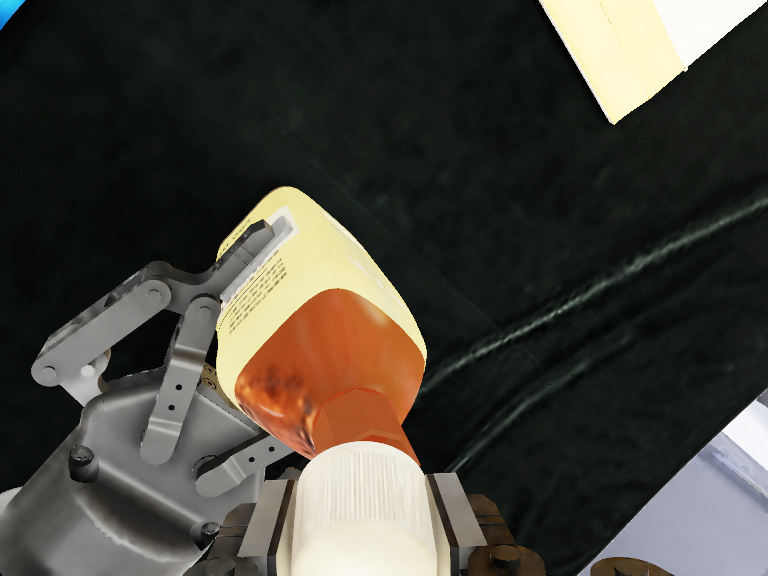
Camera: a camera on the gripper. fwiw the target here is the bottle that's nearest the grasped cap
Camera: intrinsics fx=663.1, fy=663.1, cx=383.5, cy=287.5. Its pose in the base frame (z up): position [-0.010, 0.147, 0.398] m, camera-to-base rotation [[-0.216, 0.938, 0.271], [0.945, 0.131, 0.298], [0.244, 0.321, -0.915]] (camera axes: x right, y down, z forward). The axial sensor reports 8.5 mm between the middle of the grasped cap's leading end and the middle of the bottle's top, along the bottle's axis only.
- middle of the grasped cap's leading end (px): x=363, y=493
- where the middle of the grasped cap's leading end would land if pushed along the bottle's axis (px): x=355, y=472
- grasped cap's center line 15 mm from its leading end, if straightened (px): x=378, y=535
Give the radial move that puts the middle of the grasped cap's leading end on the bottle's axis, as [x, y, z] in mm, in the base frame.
[-0.1, 4.4, 0.0]
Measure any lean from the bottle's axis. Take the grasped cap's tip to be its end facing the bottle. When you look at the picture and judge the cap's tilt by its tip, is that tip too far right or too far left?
The tip is too far right.
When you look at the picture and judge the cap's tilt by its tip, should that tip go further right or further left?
The tip should go further left.
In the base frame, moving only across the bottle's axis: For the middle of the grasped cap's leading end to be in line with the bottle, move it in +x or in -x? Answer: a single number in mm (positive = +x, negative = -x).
-0.1
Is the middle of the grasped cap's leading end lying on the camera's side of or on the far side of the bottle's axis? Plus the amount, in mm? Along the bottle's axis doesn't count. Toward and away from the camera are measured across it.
2.1 mm to the camera's side
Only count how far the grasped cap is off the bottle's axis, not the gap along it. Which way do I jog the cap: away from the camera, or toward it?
away
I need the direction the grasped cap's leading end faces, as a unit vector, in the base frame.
[-0.11, 0.18, -0.98]
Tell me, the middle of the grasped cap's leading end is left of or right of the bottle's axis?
left
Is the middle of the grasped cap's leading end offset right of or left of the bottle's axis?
left
